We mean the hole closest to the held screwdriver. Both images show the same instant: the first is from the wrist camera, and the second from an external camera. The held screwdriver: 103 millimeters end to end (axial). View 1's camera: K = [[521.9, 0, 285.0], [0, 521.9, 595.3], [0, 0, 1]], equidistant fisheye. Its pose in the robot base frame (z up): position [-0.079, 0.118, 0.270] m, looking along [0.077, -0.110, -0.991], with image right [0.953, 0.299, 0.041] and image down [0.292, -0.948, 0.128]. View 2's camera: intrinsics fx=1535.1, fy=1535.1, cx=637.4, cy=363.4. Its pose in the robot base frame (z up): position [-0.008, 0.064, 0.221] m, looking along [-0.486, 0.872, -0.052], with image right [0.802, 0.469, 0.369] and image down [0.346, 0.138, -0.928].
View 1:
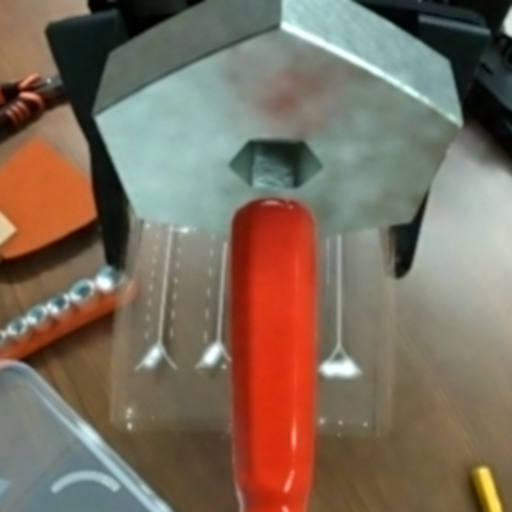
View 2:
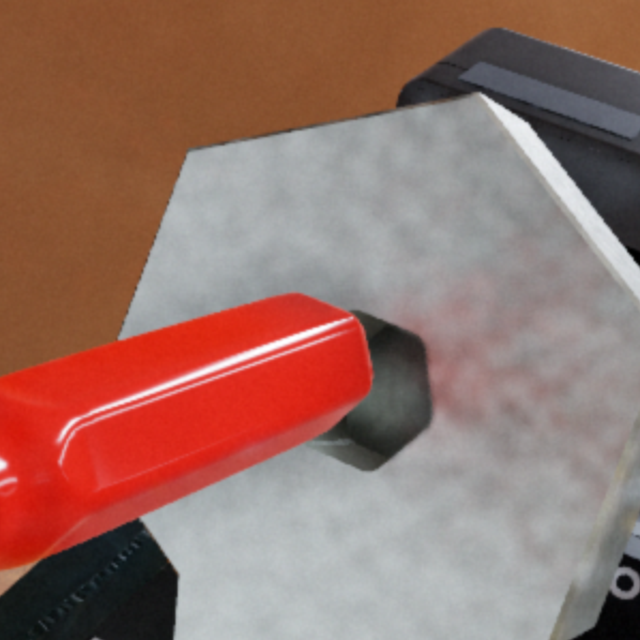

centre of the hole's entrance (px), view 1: (275, 165)
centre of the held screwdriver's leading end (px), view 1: (273, 204)
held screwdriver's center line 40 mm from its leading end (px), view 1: (273, 474)
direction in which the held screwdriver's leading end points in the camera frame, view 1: [0.00, -0.94, -0.34]
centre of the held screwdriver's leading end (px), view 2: (323, 356)
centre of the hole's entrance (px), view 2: (361, 390)
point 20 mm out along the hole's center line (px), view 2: (259, 386)
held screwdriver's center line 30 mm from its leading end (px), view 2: (104, 436)
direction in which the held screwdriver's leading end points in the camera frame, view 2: [0.28, -0.18, 0.94]
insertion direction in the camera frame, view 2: [0.22, 0.03, 0.98]
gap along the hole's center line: 10.3 mm
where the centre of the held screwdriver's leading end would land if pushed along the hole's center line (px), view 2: (370, 361)
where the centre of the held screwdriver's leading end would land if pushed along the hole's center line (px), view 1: (275, 154)

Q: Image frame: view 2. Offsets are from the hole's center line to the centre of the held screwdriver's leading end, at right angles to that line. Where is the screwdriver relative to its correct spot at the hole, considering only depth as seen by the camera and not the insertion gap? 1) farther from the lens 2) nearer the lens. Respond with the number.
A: 2

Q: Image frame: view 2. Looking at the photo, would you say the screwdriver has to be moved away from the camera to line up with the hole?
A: Yes

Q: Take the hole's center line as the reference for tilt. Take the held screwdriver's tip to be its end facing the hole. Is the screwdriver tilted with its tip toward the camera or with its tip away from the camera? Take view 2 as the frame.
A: It's tilted 3.1° with its tip toward the camera.
